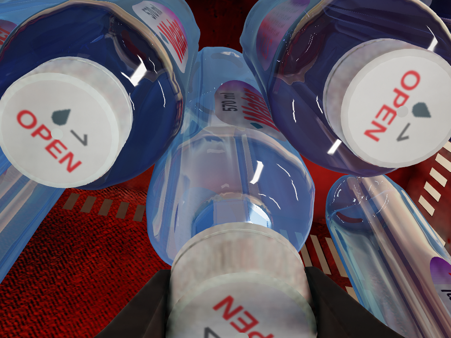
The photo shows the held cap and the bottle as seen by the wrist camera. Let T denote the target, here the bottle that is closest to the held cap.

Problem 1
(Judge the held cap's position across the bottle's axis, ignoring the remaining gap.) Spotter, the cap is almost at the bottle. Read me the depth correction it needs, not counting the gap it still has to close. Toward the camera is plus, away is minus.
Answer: -9.6 mm
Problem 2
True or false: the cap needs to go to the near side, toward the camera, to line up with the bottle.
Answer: False
